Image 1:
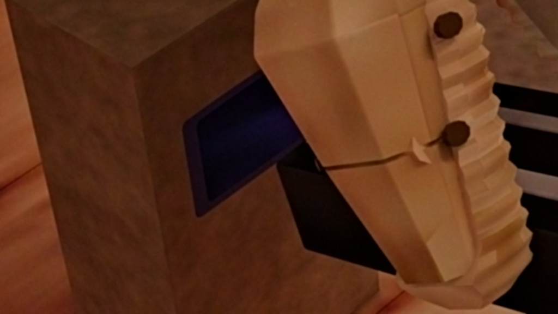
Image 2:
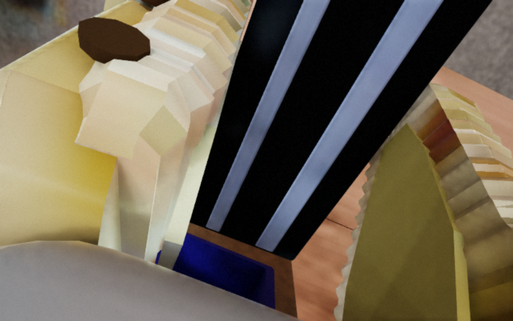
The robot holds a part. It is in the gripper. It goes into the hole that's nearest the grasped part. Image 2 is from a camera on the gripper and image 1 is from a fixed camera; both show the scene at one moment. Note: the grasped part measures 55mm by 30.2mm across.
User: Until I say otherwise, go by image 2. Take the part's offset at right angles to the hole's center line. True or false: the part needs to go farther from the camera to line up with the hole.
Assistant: True
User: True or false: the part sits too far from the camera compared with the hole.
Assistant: False
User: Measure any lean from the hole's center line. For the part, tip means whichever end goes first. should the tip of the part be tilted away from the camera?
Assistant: no
